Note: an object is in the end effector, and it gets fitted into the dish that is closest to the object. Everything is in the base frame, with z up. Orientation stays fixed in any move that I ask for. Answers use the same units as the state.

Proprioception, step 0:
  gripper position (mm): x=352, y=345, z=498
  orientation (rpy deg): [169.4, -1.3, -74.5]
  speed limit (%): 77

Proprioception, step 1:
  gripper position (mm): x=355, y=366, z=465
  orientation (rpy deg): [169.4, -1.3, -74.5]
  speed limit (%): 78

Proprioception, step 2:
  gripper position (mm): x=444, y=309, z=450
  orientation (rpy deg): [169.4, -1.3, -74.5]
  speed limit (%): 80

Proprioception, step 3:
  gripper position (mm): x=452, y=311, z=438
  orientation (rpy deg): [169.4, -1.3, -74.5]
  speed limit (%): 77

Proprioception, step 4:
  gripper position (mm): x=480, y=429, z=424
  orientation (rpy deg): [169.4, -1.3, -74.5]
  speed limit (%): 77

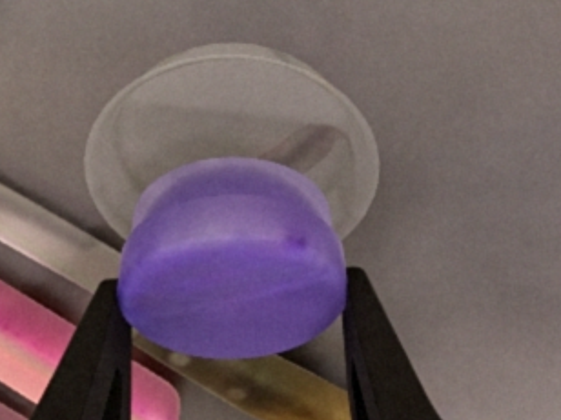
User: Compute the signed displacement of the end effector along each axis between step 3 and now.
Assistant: x=28, y=118, z=-14
